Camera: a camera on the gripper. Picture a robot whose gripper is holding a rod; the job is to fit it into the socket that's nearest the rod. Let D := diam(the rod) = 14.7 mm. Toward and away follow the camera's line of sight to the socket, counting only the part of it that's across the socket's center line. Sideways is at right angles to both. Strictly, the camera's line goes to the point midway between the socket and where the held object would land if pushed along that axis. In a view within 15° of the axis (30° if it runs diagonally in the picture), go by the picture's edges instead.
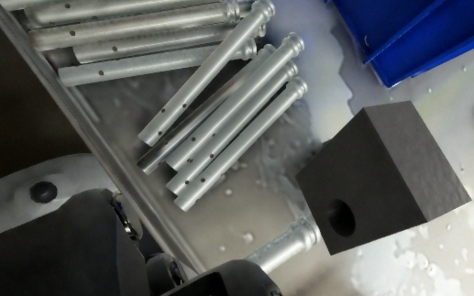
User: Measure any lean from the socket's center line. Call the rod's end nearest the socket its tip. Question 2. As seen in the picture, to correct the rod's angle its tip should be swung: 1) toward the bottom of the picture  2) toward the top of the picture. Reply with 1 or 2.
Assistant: 1
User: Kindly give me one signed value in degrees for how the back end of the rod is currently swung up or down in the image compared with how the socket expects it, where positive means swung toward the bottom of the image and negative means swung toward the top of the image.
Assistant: +11°
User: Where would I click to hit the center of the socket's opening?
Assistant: (340, 218)
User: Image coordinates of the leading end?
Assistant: (310, 228)
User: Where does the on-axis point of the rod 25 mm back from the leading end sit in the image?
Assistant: (269, 256)
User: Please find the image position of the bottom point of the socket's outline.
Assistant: (348, 236)
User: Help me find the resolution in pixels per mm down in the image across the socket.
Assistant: 2.0
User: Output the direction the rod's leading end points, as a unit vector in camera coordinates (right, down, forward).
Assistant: [0.79, -0.41, 0.46]
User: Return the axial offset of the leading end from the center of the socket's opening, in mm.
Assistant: 18.8 mm
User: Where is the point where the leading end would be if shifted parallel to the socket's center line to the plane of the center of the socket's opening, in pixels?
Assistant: (340, 217)
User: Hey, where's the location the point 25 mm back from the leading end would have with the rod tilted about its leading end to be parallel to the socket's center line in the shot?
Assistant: (265, 246)
